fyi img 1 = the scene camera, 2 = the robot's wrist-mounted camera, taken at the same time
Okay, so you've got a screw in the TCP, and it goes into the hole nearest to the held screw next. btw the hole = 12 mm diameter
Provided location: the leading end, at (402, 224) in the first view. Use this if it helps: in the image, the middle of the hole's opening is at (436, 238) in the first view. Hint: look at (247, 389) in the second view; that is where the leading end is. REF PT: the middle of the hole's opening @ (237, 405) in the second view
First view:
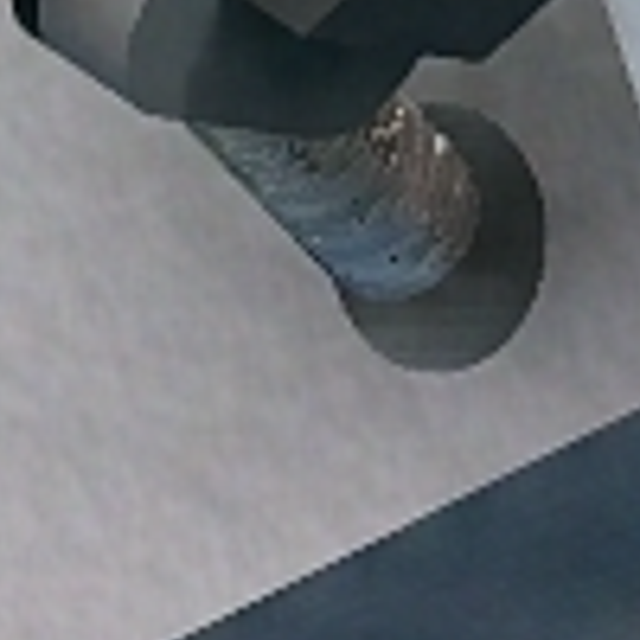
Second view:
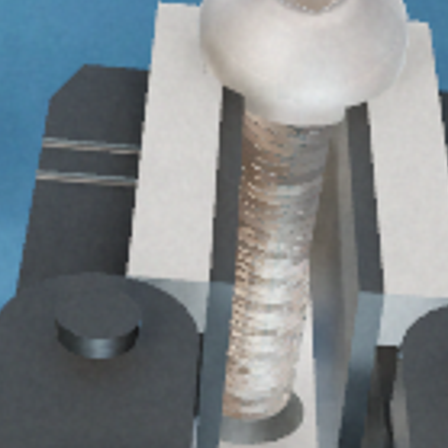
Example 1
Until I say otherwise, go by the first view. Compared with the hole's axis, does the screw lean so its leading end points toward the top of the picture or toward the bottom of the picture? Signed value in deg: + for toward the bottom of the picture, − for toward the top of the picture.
21

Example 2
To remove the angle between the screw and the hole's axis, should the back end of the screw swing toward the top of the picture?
No

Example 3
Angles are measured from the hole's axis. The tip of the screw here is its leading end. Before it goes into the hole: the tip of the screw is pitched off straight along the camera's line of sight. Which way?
Away from the lens

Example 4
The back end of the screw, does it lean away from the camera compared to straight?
No
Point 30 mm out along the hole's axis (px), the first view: (20, 233)
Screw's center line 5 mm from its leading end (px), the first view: (363, 182)
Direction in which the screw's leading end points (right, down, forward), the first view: [0.33, 0.38, 0.87]
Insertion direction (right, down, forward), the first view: [0.57, 0.02, 0.82]
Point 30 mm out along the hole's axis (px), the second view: (281, 105)
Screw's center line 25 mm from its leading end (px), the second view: (272, 228)
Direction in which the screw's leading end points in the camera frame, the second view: [-0.07, 0.53, 0.85]
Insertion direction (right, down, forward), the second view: [-0.12, 0.84, 0.54]
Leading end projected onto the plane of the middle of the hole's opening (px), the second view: (244, 408)
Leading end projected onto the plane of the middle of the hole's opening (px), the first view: (429, 224)

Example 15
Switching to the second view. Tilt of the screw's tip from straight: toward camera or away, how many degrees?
Away, 25°
